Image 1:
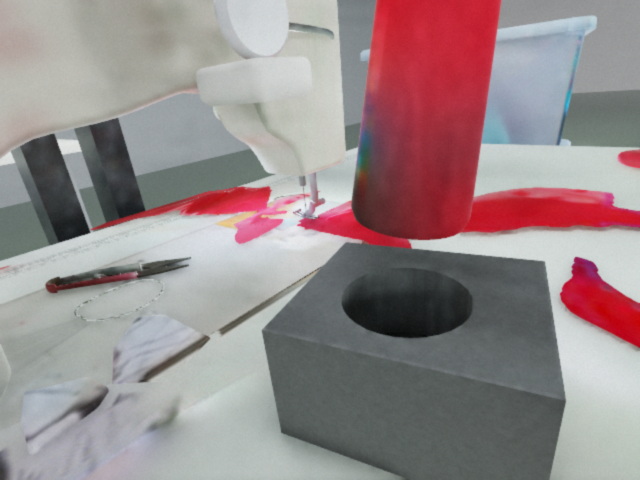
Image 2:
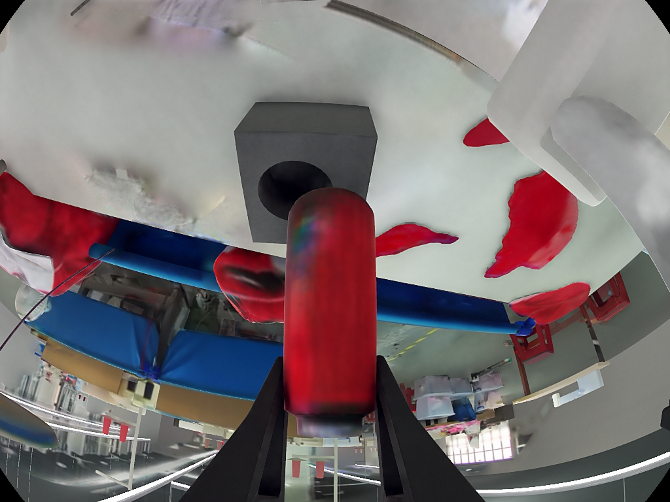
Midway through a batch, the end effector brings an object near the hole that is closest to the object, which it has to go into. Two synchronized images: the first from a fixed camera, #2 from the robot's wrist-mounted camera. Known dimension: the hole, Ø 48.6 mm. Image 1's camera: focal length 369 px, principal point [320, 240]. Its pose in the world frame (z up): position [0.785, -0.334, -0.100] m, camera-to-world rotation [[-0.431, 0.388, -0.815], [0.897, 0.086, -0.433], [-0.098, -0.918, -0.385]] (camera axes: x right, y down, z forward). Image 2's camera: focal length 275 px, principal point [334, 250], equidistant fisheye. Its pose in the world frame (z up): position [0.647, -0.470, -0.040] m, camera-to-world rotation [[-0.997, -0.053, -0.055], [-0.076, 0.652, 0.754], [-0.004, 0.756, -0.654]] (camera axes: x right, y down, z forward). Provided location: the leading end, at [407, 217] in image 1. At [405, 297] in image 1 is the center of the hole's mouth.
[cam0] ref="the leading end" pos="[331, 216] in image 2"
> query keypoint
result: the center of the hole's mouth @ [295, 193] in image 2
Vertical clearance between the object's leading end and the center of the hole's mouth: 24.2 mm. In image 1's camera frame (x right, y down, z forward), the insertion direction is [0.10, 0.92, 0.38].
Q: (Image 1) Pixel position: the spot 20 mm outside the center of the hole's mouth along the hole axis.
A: [404, 249]
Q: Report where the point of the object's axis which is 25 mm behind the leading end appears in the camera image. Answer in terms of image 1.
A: [415, 156]
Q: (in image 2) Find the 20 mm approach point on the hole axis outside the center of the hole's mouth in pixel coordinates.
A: [291, 214]
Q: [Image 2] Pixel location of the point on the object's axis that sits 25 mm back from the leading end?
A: [331, 253]
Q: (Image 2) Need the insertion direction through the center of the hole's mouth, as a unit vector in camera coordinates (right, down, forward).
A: [0.00, -0.76, 0.65]
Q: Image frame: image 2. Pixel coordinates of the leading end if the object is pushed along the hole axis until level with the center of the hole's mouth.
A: [331, 190]
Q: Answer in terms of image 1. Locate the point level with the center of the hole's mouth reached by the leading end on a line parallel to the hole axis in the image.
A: [408, 269]
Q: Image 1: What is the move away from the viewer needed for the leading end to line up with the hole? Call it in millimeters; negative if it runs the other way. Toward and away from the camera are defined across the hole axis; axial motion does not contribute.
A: -23.1
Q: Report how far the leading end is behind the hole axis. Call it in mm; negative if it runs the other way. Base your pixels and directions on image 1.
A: 23.1
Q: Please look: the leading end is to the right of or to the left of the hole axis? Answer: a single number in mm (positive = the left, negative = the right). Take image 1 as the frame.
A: -1.4
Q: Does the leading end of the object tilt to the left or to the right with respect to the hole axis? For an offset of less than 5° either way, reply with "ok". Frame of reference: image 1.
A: left
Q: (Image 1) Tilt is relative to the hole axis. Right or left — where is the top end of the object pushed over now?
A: It is pushed over to the right.
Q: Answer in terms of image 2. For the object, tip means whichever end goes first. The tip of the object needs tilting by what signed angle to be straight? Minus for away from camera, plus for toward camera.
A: -7°
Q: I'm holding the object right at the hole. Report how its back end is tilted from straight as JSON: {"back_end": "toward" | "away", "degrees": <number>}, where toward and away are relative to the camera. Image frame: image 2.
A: {"back_end": "away", "degrees": 7}
